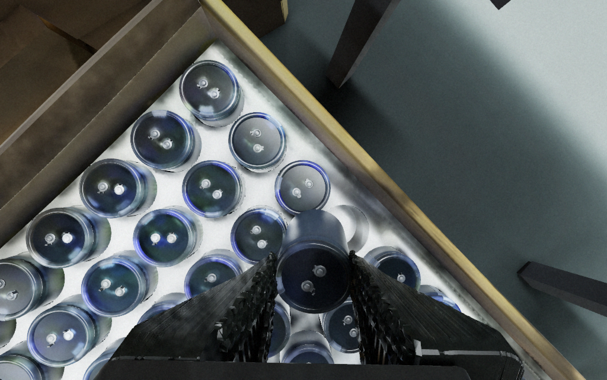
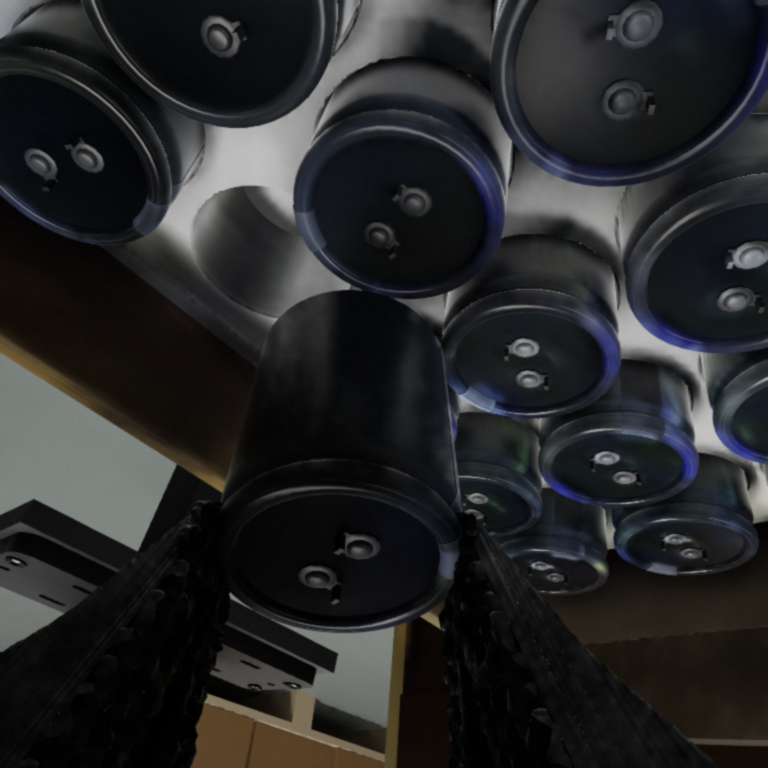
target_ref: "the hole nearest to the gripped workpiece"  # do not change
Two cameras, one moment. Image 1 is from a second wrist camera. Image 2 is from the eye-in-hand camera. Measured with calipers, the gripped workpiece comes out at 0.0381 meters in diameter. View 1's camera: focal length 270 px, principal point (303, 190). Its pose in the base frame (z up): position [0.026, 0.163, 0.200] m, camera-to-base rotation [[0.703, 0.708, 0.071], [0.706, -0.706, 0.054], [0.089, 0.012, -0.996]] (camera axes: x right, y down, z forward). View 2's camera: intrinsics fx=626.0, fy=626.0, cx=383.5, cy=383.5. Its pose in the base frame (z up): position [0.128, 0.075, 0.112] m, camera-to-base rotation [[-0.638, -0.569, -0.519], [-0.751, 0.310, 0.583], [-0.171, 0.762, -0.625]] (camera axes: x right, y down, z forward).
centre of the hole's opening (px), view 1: (343, 230)

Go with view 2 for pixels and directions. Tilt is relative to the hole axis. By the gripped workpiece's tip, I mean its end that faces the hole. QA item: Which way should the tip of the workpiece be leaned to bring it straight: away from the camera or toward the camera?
The tip should be leaned 15° toward the camera.

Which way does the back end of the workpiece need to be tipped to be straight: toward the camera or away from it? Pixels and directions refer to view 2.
The back end needs to be tipped away from the camera.
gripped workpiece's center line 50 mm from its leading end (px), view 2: (338, 567)

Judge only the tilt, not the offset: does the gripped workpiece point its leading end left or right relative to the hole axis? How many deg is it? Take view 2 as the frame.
left, 5 degrees

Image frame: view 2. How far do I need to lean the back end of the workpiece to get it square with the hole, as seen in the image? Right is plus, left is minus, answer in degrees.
-5°
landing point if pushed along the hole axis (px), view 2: (376, 280)
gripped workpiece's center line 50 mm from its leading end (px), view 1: (313, 280)
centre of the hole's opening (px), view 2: (272, 259)
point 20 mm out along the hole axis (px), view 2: (246, 317)
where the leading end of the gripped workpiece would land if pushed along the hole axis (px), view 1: (310, 230)
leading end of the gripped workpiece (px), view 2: (353, 366)
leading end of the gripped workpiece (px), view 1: (315, 236)
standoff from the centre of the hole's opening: 27 mm

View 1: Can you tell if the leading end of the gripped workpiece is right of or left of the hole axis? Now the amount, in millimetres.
left, 25 mm
